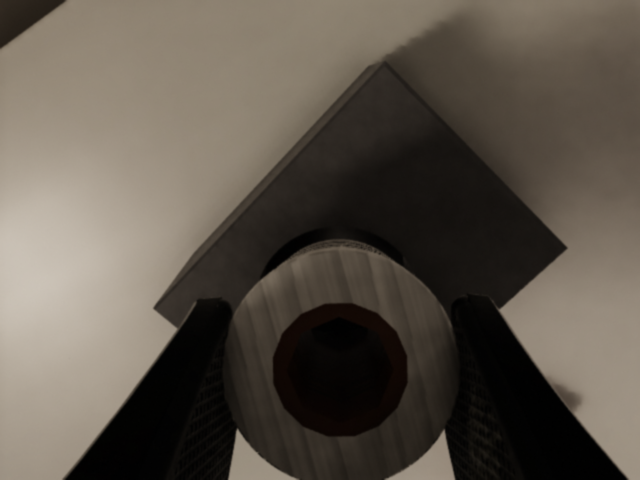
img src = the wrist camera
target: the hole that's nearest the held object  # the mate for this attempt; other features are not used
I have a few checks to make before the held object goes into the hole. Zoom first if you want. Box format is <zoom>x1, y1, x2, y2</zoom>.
<zoom>150, 90, 540, 480</zoom>
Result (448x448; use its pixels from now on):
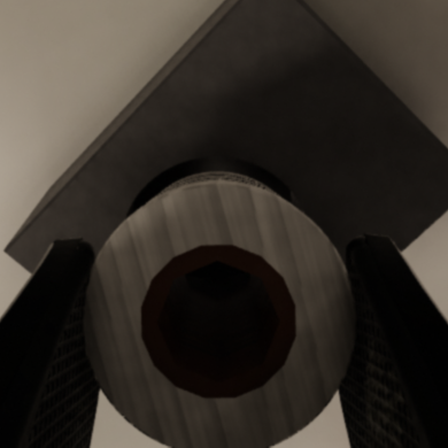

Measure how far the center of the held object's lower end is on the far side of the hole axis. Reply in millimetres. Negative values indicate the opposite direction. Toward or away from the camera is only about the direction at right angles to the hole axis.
-0.5

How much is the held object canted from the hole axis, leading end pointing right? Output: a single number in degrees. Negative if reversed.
0.7

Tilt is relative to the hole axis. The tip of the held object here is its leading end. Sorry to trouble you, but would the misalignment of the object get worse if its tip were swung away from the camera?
Yes

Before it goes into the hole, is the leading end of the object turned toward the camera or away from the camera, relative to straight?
away

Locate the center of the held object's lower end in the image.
x=217, y=259

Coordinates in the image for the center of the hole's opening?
x=215, y=248

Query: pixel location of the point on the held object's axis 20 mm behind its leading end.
x=217, y=280

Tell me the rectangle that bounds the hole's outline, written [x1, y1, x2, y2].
[120, 156, 310, 333]

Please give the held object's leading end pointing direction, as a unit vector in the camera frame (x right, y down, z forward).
[0.03, -0.03, 1.00]

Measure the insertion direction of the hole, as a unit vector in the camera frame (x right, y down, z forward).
[0.00, -0.27, 0.96]

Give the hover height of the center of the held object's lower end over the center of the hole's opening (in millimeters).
6.7

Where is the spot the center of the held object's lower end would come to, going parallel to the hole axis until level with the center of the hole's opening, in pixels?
x=216, y=246

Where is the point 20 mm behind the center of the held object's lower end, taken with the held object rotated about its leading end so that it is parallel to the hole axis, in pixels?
x=221, y=307
